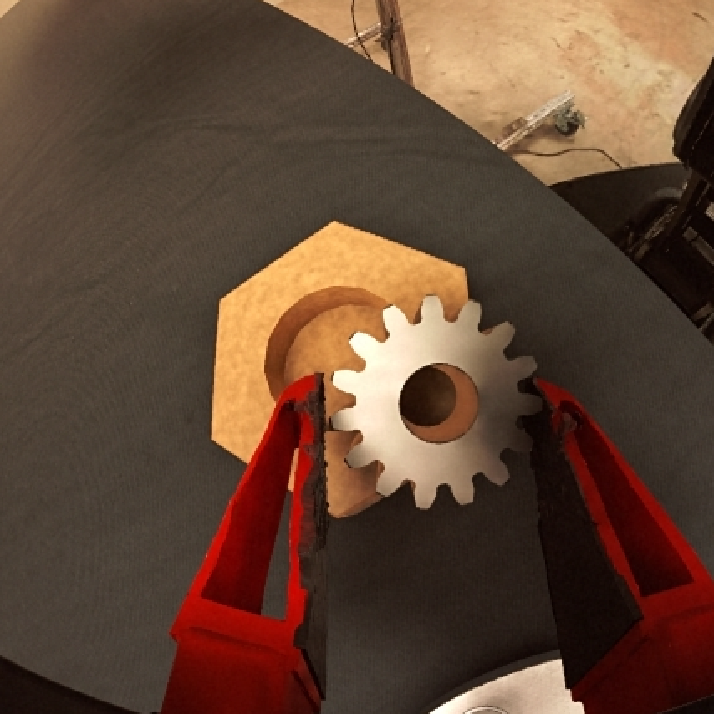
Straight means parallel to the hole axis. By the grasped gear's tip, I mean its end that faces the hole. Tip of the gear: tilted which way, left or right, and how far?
10° to the left
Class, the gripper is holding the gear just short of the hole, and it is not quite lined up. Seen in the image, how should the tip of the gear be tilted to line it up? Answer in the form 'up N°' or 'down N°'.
down 14°
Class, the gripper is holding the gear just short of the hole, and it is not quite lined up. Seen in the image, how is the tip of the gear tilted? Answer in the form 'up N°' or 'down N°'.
up 14°
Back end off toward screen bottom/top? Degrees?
Toward screen bottom, 14°
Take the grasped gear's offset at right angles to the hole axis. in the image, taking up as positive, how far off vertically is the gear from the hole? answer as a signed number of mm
-14 mm
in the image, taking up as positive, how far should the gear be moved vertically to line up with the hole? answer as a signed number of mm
+14 mm
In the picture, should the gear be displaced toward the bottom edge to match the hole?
No
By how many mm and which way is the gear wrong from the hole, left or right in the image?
26 mm right
